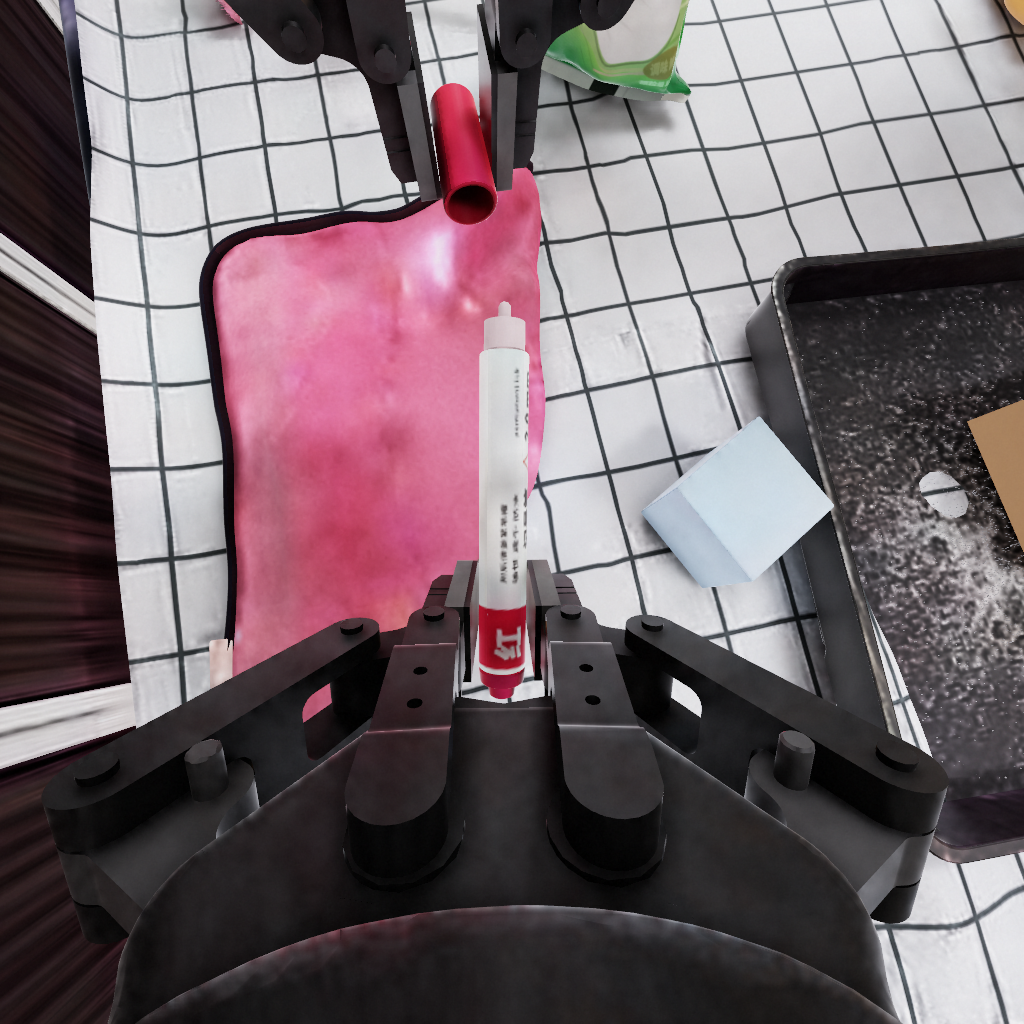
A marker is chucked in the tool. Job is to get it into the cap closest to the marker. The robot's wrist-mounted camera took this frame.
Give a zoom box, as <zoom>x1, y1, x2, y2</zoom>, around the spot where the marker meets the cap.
<zoom>350, 100, 700, 450</zoom>
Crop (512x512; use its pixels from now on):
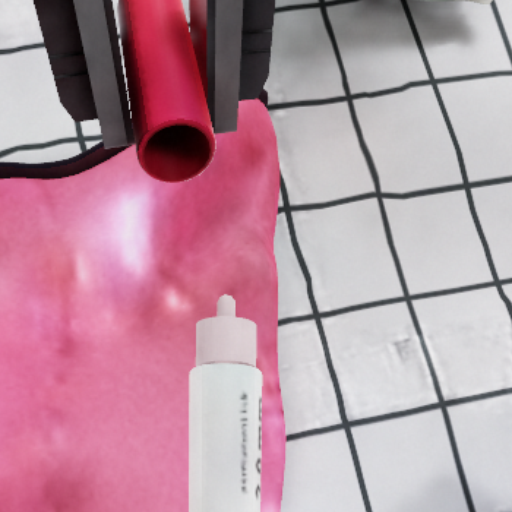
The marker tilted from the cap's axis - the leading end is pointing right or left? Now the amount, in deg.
12° right
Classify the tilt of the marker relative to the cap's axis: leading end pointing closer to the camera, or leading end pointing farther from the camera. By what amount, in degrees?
15° closer
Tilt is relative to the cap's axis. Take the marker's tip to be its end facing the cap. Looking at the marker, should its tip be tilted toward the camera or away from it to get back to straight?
away
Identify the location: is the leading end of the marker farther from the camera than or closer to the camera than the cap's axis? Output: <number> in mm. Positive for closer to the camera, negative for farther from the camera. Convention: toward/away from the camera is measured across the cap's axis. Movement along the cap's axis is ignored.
-5.4
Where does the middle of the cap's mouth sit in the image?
(177, 153)
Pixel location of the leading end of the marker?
(226, 295)
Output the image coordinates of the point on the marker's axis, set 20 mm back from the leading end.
(225, 394)
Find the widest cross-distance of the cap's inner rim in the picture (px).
68
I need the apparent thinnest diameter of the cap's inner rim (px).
54
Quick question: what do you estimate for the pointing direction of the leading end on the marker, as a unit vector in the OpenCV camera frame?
[0.01, -1.00, -0.10]
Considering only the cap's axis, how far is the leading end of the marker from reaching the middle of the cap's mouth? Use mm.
30.0 mm
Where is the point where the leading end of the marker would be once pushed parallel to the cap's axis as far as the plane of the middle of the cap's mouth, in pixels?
(201, 168)
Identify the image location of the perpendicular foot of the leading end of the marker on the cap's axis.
(201, 283)
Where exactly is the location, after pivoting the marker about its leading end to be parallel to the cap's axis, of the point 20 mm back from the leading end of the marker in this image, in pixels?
(243, 384)
